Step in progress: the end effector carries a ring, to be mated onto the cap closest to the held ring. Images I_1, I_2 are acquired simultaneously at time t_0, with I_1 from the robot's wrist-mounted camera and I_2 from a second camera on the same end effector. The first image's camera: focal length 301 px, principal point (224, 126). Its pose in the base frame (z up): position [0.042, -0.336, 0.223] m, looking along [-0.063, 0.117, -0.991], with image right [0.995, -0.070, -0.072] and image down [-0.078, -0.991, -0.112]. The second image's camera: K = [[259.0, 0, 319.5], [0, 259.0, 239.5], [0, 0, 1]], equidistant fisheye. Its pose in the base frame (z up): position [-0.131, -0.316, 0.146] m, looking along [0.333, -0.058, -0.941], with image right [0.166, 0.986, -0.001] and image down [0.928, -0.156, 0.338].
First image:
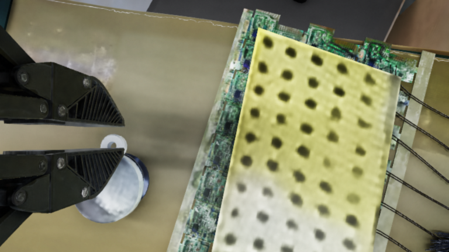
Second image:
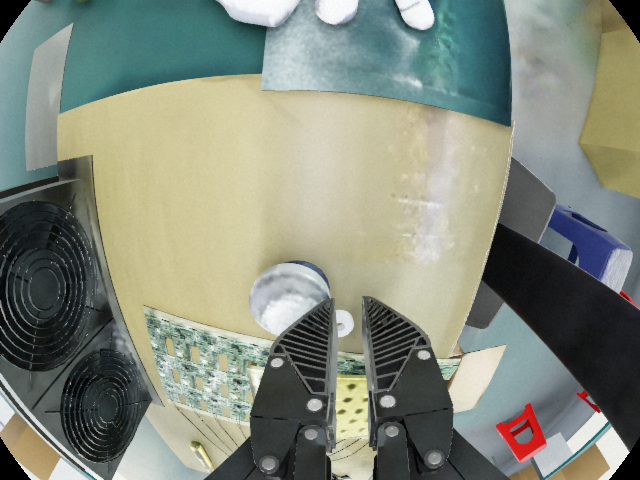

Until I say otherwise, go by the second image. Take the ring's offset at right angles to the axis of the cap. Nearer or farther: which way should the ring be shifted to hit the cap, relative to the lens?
Nearer
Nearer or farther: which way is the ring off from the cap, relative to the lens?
Farther
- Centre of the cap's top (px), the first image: (104, 187)
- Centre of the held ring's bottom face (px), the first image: (115, 146)
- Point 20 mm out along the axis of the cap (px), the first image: (88, 190)
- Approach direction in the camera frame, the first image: [0.07, 0.11, 0.99]
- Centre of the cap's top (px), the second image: (289, 308)
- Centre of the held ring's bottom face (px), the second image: (338, 321)
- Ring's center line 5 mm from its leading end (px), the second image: (339, 327)
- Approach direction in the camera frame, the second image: [0.00, -0.34, 0.94]
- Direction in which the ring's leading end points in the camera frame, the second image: [-0.06, -0.33, 0.94]
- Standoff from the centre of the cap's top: 0.0047 m
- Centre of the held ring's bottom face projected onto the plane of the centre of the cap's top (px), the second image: (337, 316)
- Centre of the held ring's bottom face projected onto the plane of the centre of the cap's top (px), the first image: (118, 147)
